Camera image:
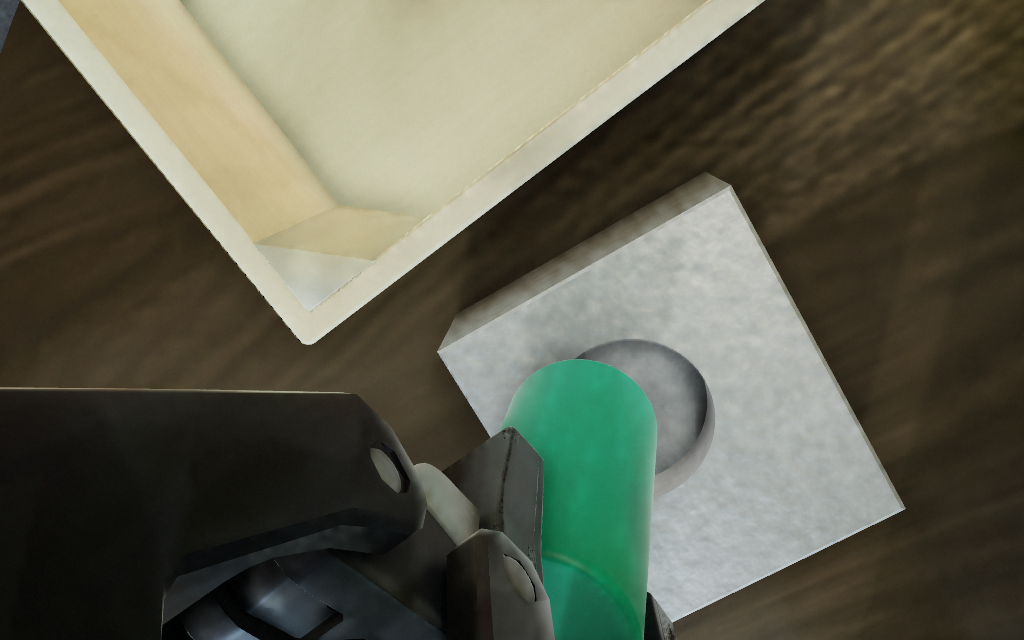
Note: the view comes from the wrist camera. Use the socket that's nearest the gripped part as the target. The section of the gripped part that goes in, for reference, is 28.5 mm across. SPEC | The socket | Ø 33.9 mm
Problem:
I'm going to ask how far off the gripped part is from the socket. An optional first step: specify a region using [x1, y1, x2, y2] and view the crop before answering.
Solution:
[280, 140, 780, 640]
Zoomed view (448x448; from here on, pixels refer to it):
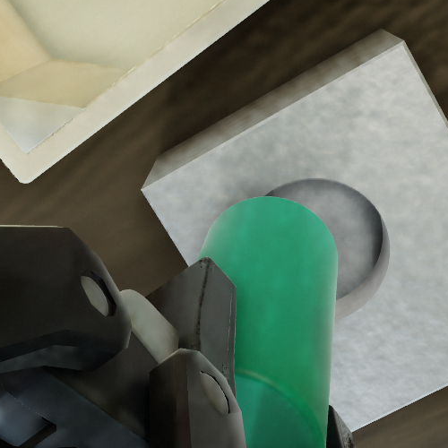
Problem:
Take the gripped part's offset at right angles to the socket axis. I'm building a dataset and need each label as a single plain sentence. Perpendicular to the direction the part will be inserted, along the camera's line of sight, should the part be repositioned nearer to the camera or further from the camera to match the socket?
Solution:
It should be repositioned further from the camera.
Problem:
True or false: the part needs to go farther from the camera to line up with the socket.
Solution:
True
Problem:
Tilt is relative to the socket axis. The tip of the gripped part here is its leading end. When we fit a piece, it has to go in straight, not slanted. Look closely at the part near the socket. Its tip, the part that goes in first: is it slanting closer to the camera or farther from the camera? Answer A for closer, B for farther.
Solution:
A
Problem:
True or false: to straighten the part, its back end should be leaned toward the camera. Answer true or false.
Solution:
true
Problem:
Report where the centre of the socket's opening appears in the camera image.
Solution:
(312, 252)
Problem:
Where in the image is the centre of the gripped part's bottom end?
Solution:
(270, 257)
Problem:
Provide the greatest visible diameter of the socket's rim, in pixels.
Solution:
154
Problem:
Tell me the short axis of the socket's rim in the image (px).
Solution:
145
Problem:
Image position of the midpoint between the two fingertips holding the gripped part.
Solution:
(227, 375)
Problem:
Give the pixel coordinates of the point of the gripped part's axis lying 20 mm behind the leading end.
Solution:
(258, 305)
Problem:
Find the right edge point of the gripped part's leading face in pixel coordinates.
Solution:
(338, 254)
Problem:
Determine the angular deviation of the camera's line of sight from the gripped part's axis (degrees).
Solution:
28
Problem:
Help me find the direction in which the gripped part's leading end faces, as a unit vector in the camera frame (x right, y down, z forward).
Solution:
[0.18, -0.35, 0.92]
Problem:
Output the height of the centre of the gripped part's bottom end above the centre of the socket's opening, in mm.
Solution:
9
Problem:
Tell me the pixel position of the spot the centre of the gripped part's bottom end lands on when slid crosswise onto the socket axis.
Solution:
(315, 267)
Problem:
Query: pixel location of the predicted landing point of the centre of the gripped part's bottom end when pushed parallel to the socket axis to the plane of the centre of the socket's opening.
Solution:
(269, 242)
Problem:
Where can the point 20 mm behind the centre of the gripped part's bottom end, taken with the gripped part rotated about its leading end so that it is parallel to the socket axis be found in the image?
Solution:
(271, 293)
